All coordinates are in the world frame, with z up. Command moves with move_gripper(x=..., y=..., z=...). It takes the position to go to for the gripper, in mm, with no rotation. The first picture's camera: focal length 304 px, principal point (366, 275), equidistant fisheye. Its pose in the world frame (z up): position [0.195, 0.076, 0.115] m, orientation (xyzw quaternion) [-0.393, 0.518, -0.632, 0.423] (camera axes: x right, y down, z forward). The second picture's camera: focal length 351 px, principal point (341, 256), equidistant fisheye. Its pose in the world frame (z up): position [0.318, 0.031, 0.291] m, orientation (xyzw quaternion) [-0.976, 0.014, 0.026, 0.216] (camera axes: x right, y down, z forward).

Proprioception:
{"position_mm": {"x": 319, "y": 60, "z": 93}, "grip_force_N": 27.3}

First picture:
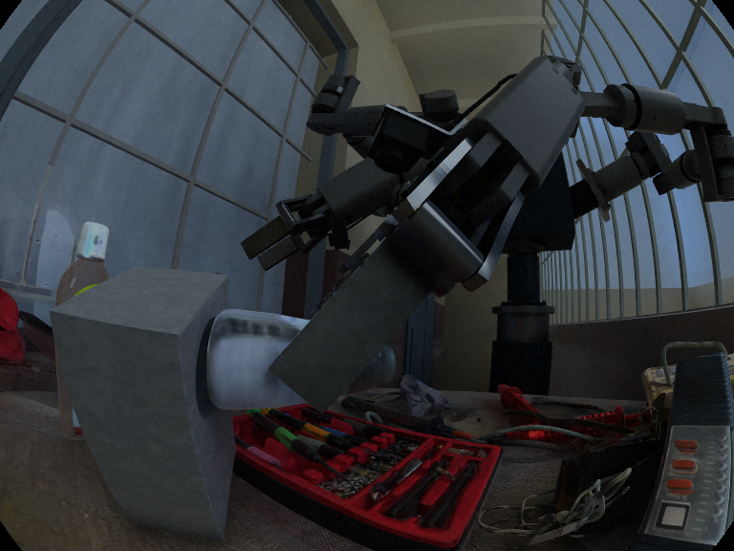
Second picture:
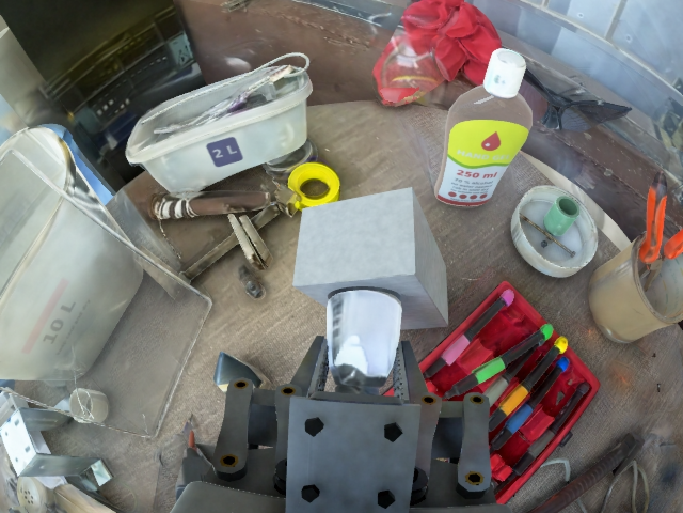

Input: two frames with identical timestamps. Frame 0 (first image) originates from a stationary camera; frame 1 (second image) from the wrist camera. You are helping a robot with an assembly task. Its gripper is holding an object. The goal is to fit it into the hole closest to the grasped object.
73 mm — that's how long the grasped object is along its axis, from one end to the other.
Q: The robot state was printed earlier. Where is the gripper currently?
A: {"x": 319, "y": 60, "z": 93}
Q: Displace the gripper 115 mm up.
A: move_gripper(x=319, y=60, z=208)
